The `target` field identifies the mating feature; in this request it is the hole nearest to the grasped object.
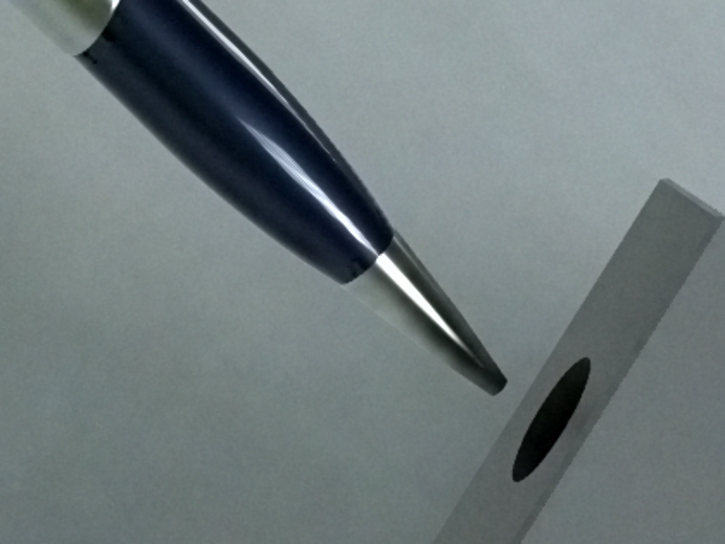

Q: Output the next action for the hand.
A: Tilt the grasped object's tail end 12.5° toward the bottom of the picture and 10.6° away from the viewer, pivoting on its leading end. Shift the grasped object 6.2 mm toward the viewer. Then slide it straight in.
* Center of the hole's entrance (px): (551, 419)
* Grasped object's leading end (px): (499, 387)
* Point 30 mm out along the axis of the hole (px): (227, 223)
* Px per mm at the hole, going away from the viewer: 2.8
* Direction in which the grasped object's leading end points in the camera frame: [0.68, 0.68, 0.28]
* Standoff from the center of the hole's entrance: 3.6 mm
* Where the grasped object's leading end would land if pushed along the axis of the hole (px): (536, 410)
